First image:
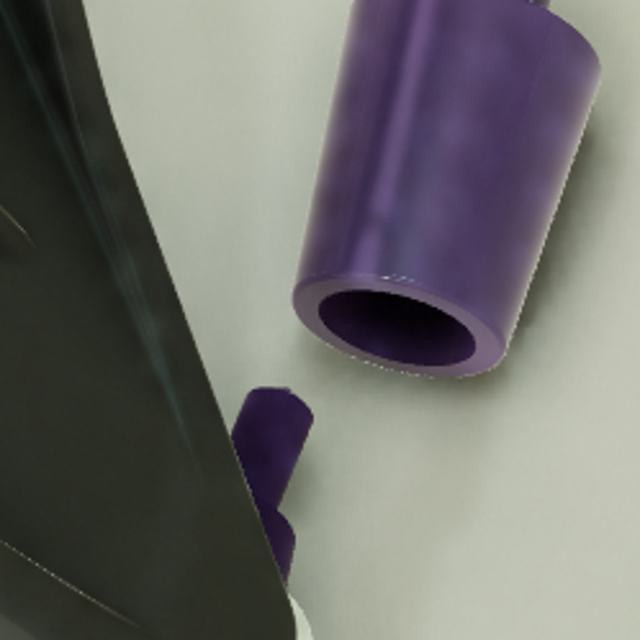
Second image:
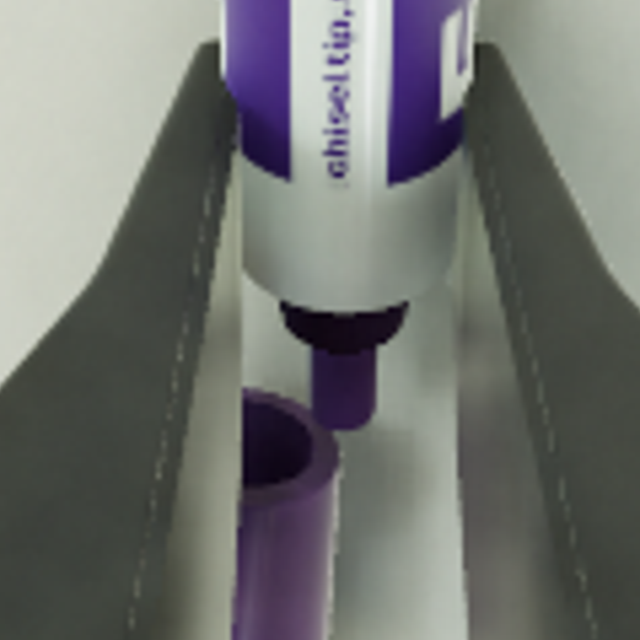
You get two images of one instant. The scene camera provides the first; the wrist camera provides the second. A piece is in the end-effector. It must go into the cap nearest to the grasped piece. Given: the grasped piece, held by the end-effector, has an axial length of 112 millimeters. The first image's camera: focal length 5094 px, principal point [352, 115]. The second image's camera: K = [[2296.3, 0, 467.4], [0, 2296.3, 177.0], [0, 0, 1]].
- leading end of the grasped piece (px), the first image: [288, 387]
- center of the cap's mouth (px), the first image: [397, 328]
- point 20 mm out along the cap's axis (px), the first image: [324, 591]
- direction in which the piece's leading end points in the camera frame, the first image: [0.31, -0.74, 0.60]
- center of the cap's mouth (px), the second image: [242, 442]
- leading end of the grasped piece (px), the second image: [342, 426]
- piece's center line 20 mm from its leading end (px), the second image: [344, 226]
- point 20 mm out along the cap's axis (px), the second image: [272, 221]
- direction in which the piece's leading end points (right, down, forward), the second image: [-0.04, 0.77, 0.64]
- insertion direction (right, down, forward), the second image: [-0.15, 0.86, 0.49]
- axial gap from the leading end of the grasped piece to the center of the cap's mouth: 4.5 mm
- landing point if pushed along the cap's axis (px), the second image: [334, 473]
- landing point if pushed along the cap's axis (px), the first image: [304, 330]
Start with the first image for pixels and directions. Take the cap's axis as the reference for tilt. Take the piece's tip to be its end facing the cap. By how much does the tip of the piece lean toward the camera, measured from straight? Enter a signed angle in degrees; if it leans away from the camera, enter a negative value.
-11°
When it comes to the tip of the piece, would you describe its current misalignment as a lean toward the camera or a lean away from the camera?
Away
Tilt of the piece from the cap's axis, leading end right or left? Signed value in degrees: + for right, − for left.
5
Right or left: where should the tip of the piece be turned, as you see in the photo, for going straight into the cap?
left
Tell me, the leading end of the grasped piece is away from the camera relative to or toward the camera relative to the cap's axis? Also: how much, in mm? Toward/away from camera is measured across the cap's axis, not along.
away, 4.7 mm
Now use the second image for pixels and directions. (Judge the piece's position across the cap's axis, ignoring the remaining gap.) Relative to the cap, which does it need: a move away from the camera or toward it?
away
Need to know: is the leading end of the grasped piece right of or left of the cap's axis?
right
